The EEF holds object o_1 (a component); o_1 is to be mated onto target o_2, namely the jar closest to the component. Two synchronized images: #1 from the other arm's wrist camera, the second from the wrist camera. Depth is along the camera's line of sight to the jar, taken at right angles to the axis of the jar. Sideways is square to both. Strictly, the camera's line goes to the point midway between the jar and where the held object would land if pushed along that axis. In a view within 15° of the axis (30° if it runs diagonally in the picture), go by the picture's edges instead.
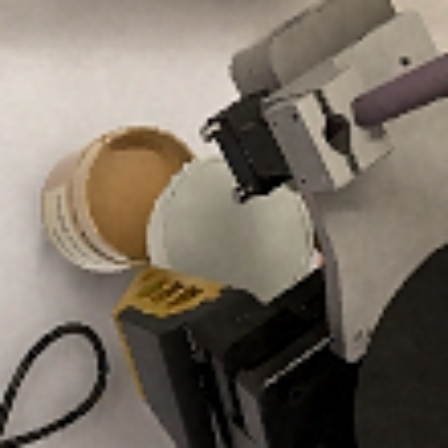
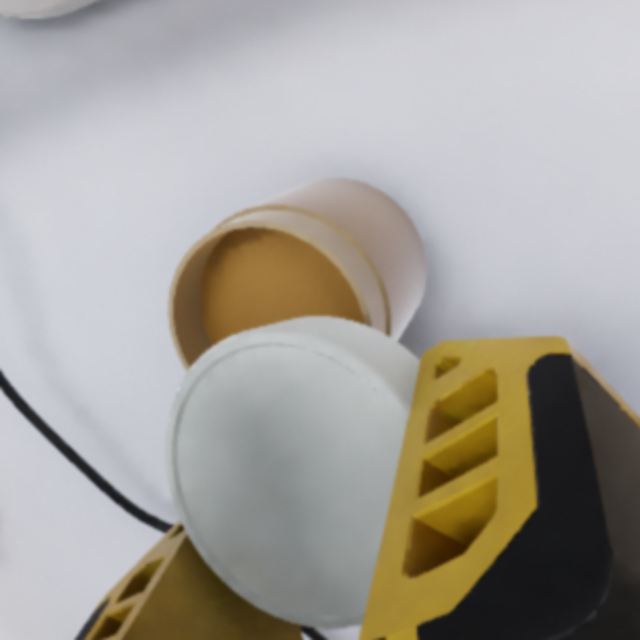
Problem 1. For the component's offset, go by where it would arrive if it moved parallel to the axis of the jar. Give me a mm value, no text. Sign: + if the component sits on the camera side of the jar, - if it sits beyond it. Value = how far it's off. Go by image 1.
-15.5
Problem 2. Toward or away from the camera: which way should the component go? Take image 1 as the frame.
Toward the camera
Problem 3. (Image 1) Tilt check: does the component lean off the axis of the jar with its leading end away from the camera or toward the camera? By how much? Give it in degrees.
5° away
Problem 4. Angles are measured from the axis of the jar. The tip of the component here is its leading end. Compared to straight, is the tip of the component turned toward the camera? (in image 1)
No
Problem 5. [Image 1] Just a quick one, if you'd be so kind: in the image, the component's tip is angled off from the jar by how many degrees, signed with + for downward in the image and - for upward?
+14°
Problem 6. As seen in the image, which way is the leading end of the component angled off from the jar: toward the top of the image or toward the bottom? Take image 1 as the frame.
bottom
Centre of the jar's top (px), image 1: (146, 194)
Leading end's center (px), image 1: (224, 243)
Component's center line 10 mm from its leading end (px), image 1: (233, 235)
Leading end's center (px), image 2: (328, 462)
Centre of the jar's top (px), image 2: (264, 330)
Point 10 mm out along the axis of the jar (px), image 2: (244, 348)
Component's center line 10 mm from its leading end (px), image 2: (301, 480)
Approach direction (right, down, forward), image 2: [0.31, -0.35, 0.88]
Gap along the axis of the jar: 23.5 mm
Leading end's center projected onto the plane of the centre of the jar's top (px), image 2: (363, 405)
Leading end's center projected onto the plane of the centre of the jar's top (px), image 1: (197, 246)
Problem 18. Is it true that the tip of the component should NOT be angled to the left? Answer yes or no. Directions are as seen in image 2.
no
